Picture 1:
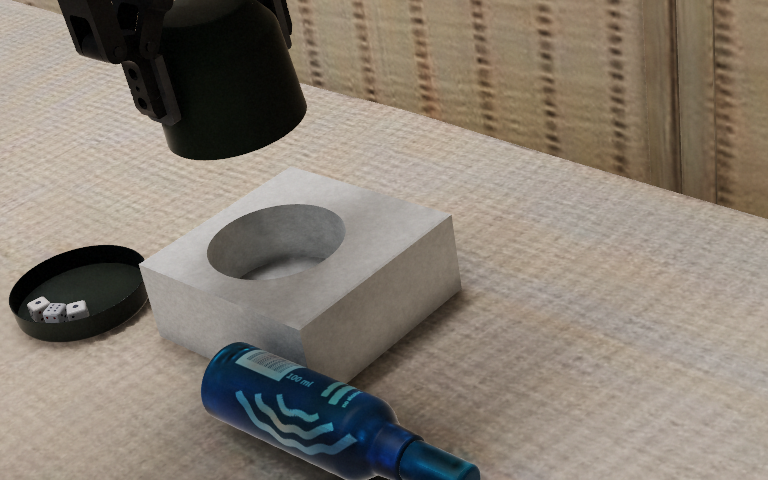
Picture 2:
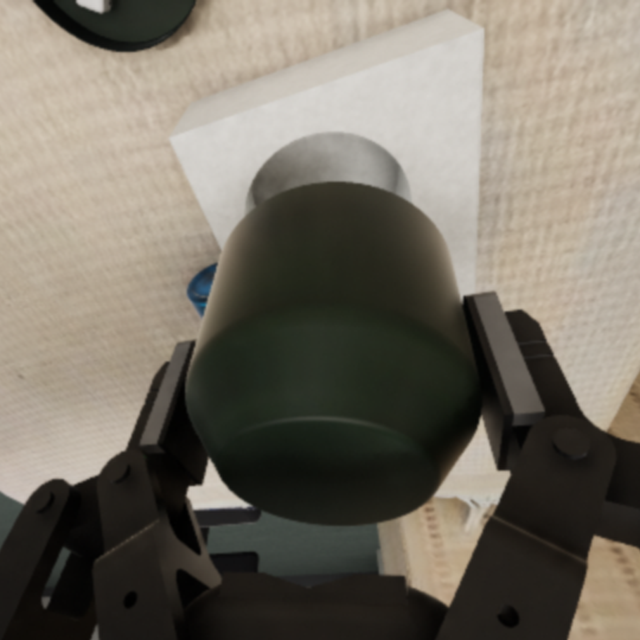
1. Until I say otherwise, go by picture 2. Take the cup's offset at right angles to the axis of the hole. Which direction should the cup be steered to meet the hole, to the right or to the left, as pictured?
It should be steered to the right.
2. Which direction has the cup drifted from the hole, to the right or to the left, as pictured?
It has drifted to the left.
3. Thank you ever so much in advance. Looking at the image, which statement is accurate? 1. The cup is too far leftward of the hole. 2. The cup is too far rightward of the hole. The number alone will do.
1
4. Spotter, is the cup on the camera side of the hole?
Yes
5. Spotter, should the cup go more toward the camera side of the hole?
No
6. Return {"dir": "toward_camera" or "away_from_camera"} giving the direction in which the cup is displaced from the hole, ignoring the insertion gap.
{"dir": "toward_camera"}
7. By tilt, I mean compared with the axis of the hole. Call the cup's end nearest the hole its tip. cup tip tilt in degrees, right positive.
4
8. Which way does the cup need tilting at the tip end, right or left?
Left
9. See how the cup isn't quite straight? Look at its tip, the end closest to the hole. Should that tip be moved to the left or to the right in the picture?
Left
